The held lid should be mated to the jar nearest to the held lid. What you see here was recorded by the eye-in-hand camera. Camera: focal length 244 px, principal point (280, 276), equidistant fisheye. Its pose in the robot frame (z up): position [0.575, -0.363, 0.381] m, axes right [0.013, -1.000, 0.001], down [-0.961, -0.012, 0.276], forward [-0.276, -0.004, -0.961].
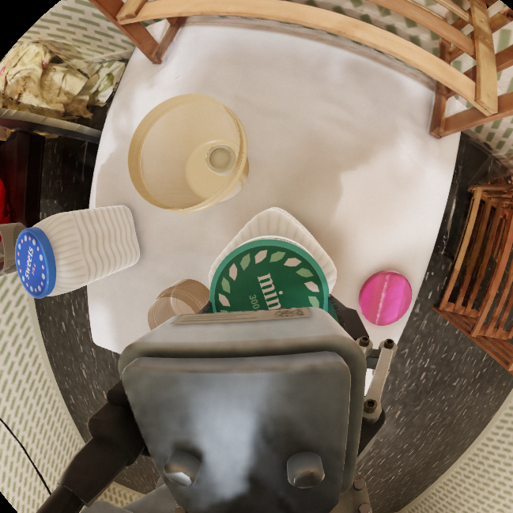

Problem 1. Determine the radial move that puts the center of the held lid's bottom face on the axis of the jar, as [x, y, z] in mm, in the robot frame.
[1.2, -0.4, 0.0]
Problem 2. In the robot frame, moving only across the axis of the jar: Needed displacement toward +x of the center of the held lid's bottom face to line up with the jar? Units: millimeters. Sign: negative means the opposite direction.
1.2
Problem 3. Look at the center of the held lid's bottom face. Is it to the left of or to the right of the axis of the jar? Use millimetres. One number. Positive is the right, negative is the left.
-0.2
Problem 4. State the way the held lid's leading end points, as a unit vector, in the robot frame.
[-0.09, 0.00, -1.00]
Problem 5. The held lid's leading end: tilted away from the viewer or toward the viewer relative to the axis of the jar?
Away
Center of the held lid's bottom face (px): (269, 296)
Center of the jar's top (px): (270, 292)
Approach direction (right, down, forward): [0.00, -0.28, 0.96]
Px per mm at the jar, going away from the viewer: 1.2
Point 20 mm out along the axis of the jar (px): (269, 302)
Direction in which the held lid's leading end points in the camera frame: [0.00, -0.18, 0.98]
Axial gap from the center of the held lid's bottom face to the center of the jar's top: 5.7 mm
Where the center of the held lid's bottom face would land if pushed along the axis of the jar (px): (269, 294)
